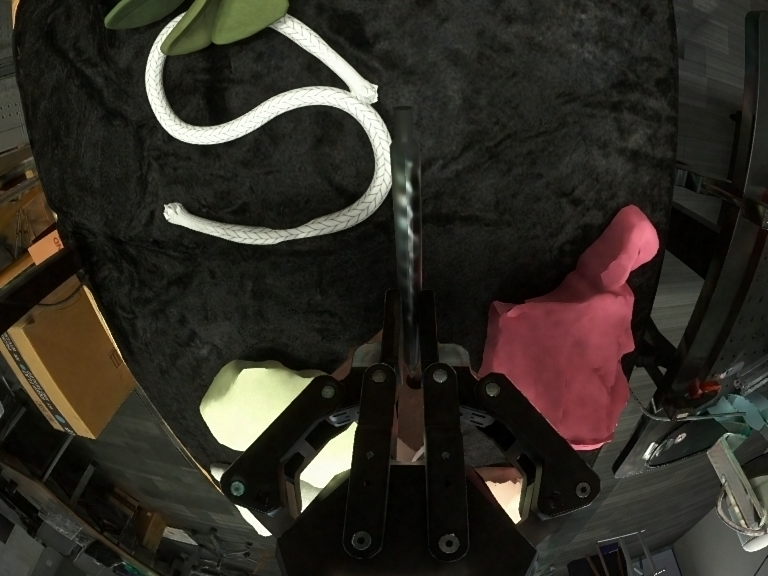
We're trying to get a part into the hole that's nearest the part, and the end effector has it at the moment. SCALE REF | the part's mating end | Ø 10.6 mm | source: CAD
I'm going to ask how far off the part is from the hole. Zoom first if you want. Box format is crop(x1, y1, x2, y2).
crop(360, 330, 460, 430)
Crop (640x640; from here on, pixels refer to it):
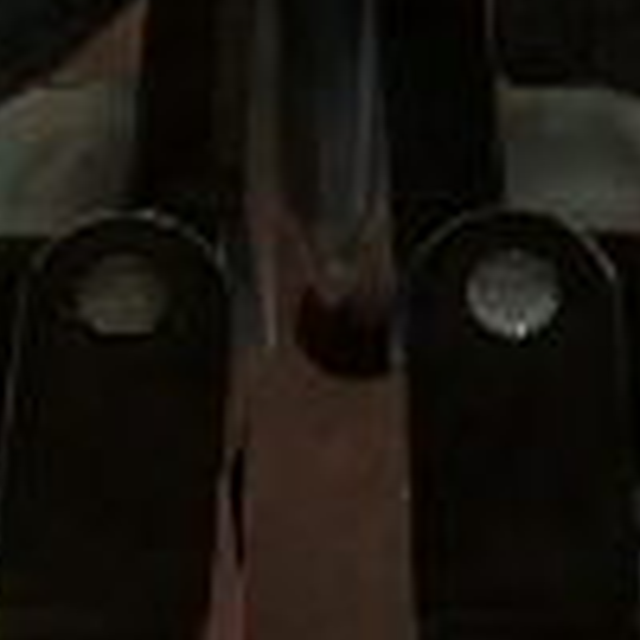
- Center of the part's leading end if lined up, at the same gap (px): (373, 260)
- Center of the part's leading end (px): (334, 297)
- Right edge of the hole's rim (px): (419, 336)
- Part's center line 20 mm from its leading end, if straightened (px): (356, 199)
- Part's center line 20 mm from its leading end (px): (332, 163)
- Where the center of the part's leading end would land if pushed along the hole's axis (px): (320, 358)
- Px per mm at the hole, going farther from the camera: 9.6

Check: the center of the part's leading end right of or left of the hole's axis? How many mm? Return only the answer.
2.6 mm left

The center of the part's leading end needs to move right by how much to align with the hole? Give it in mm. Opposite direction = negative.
2.6

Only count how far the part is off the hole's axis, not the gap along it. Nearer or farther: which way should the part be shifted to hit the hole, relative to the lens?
Farther
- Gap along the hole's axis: 14.5 mm

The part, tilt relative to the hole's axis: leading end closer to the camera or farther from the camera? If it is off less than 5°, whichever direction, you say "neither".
Closer

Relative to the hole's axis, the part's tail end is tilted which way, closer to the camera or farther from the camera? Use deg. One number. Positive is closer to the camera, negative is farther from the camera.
-8
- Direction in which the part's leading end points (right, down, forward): [0.07, 0.73, 0.68]
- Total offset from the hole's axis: 5.1 mm
